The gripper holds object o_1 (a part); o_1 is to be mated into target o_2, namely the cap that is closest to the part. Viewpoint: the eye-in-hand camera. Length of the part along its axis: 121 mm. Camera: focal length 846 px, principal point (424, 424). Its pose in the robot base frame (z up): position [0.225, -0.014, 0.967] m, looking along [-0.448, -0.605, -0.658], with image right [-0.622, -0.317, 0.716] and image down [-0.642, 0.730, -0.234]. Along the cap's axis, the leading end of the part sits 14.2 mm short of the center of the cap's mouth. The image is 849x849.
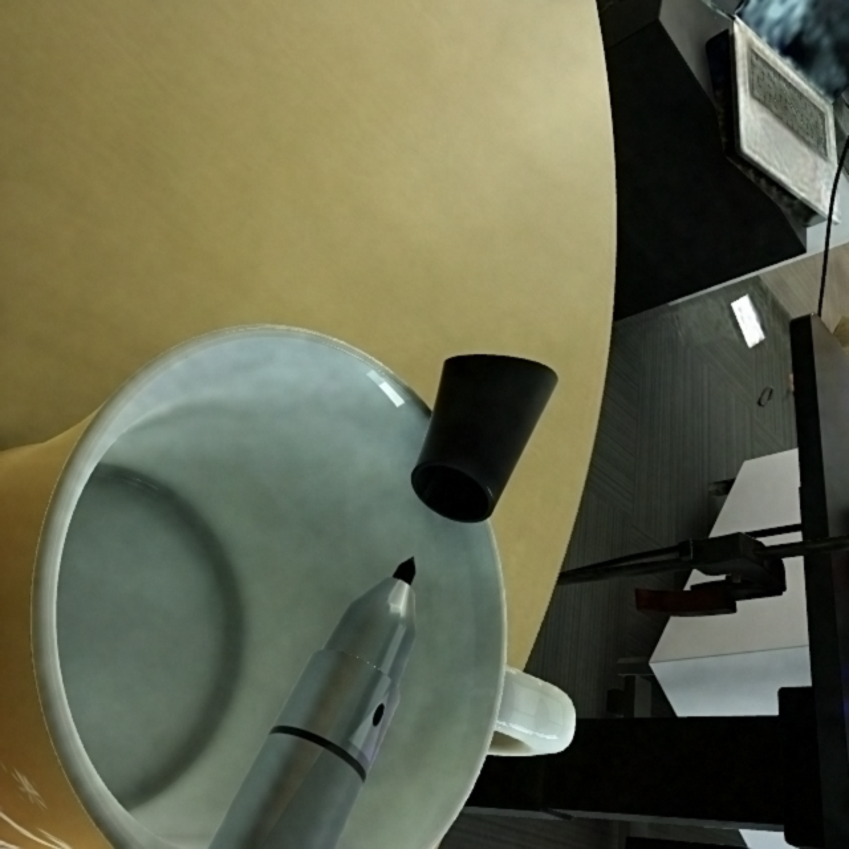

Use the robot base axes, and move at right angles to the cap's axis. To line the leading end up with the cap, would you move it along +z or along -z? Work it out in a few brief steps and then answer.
Move right ≈ 0.8 mm, along [-0.82, 0.10, 0.57]
Move to the far side ≈ -1.6 mm, along [-0.56, 0.05, -0.82]
z: 0.8 × 0.57 + -1.6 × -0.82 = 1.8 mm
Final answer: +z

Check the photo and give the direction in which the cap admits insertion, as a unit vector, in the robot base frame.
[-0.11, -0.99, 0.01]

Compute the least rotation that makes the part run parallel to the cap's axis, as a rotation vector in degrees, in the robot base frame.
[-1, 0, -1]

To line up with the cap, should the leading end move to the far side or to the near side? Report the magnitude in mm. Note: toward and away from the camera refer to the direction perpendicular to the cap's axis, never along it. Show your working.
Leading end at (413, 555), cap at (451, 493)
Gap along the axis ≈ 14.2 mm
Pushed straight in, it lands at (445, 495)
Its miss has a component of 5.5 px to the far side
Scale that way ≈ 3.34 px/mm
Offset = 5.5 / 3.34 = 1.6 mm
Final answer: near side, 1.6 mm

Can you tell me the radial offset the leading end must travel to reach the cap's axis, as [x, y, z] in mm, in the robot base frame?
[0.3, 0.0, 1.8]

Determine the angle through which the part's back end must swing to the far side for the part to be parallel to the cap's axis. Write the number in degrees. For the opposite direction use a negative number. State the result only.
0

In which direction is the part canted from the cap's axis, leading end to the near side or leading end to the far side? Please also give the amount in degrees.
0°

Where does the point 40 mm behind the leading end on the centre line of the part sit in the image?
(306, 778)

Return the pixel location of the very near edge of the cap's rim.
(463, 471)

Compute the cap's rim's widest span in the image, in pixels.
78 px

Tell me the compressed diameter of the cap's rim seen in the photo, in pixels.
46 px
